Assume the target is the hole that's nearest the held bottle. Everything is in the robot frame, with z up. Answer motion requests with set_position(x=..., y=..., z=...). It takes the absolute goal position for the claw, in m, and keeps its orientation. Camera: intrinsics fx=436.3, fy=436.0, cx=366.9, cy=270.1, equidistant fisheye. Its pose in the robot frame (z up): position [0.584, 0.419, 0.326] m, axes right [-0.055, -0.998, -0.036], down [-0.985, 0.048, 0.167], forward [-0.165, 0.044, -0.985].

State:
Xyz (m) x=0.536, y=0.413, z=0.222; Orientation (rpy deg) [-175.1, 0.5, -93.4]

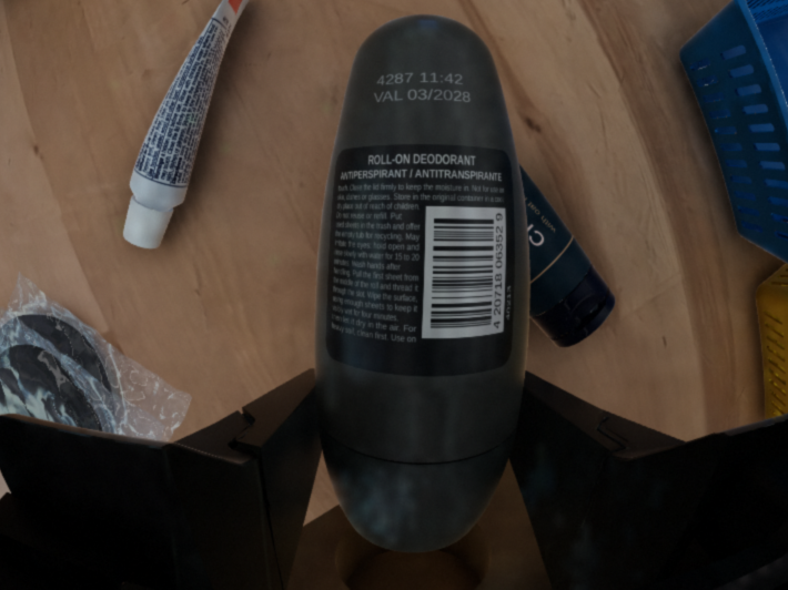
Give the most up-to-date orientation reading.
[-175.1, 0.5, -93.4]

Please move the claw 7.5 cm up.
set_position(x=0.536, y=0.413, z=0.297)

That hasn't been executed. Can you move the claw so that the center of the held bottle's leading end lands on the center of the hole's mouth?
set_position(x=0.518, y=0.412, z=0.219)
